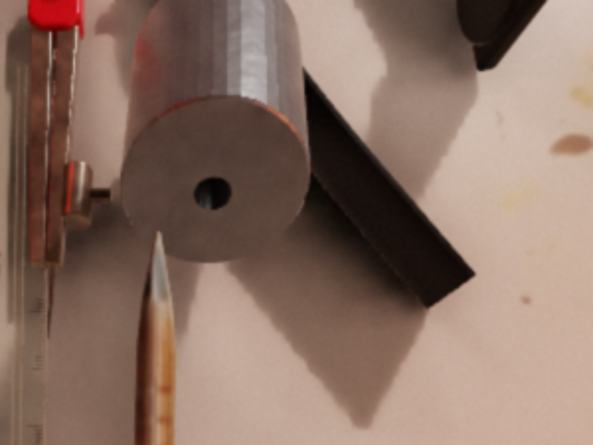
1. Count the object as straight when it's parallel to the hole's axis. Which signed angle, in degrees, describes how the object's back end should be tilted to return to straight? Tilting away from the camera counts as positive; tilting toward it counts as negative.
-26°
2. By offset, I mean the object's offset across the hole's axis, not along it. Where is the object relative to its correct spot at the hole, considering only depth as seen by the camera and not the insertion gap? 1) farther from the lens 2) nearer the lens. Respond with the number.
2
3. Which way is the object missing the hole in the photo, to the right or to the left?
It's missing it to the left.
